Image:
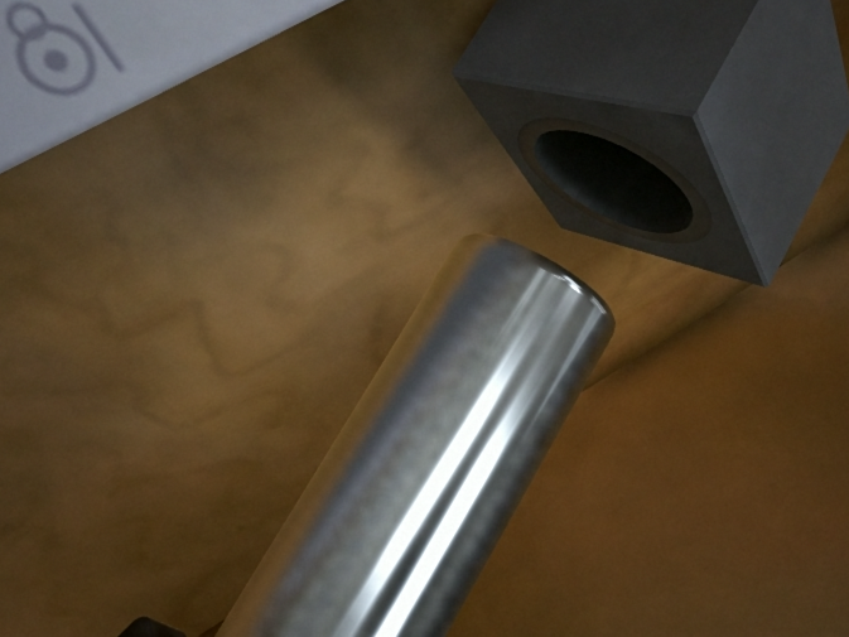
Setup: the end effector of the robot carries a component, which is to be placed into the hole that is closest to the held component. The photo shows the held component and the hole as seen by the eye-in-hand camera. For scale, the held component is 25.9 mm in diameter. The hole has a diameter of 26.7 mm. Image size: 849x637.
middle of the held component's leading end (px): (539, 278)
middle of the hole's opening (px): (610, 184)
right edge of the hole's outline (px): (689, 226)
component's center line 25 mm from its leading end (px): (451, 428)
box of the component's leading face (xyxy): [463, 228, 619, 325]
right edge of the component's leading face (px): (617, 323)
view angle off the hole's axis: 67 deg
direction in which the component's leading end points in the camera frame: [0.52, -0.83, 0.20]
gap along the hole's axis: 19.9 mm
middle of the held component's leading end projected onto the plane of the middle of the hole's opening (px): (603, 167)
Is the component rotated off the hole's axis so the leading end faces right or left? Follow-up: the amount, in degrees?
right, 1 deg
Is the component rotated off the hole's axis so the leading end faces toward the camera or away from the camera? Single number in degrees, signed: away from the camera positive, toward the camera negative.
-1
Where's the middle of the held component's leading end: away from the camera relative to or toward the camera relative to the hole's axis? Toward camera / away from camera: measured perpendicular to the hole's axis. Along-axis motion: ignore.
toward
